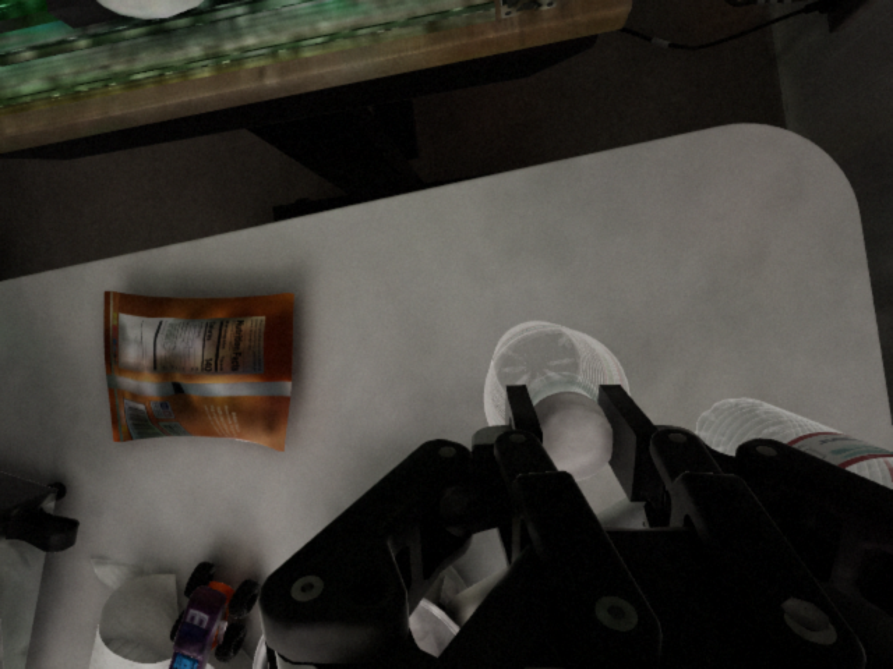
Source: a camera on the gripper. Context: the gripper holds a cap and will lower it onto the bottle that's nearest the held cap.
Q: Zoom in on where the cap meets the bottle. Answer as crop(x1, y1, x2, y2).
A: crop(480, 330, 650, 500)
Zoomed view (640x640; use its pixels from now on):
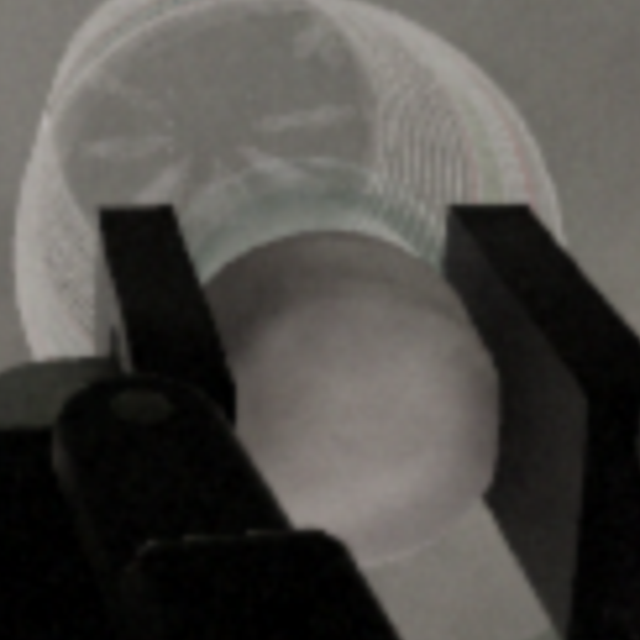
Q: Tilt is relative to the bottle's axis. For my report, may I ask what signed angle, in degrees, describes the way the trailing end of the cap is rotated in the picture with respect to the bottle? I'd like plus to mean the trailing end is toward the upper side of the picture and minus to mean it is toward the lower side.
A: -14°
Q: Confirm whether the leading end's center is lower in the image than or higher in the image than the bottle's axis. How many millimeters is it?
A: 1 mm lower
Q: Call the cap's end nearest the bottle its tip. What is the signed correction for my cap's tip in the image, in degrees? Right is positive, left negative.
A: 5°
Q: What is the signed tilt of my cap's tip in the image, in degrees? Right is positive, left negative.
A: -5°
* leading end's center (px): (320, 371)
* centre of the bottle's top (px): (318, 330)
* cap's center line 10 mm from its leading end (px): (344, 430)
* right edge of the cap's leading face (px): (476, 370)
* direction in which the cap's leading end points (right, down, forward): [0.04, -0.30, 0.95]
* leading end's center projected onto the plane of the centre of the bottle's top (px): (303, 337)
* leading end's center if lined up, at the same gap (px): (336, 364)
